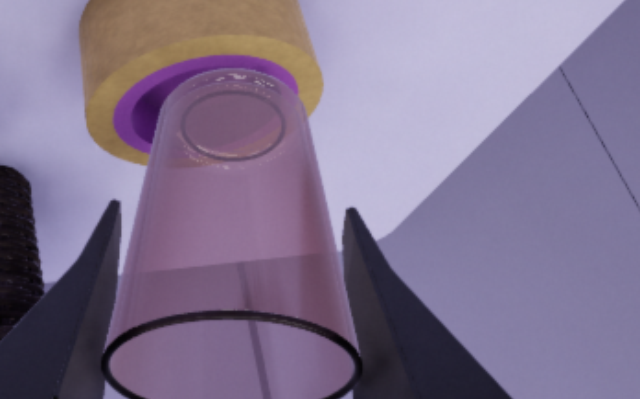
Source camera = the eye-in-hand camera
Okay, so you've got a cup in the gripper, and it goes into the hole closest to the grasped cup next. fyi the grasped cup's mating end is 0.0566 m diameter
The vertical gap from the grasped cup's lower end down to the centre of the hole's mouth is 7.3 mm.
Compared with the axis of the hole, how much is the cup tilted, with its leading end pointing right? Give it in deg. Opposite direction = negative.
10
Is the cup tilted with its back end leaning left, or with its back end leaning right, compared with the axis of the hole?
left
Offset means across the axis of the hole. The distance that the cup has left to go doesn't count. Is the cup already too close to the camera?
Yes
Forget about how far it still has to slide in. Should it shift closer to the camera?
No
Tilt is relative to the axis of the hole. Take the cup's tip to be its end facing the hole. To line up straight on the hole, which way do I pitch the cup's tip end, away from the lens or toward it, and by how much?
Toward the lens, 13°
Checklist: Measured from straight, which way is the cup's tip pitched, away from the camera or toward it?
The tip is pitched 13° away from the camera.
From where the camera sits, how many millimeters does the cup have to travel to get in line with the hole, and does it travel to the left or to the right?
9.2 mm, to the left
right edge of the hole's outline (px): (282, 96)
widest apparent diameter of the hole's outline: 154 px
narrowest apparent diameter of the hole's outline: 80 px
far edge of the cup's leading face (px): (239, 159)
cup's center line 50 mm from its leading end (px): (232, 233)
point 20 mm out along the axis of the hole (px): (216, 158)
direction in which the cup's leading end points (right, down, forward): [0.02, -0.71, 0.70]
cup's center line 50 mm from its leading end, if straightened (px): (262, 244)
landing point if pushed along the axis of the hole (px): (229, 99)
